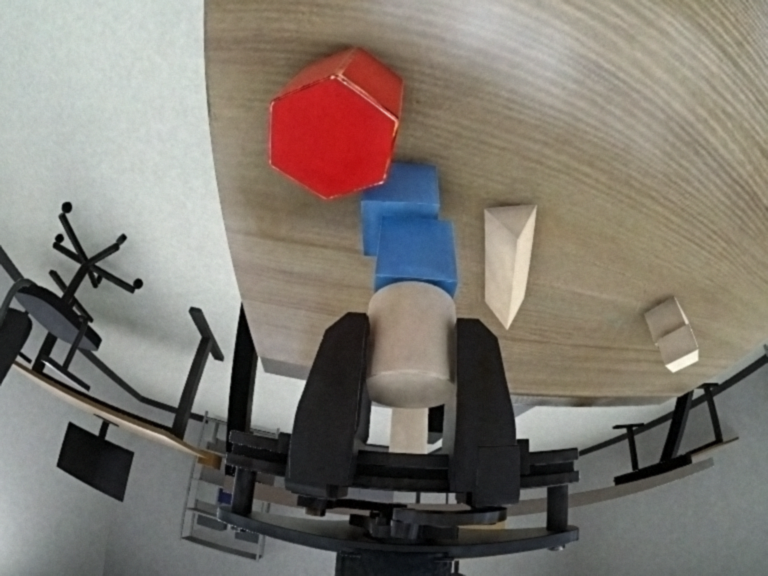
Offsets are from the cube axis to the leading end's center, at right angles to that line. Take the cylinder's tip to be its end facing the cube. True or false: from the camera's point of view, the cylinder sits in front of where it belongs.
True
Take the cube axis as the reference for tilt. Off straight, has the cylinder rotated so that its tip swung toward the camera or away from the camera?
Away from the camera
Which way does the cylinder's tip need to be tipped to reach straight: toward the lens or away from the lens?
Toward the lens, by 2°.
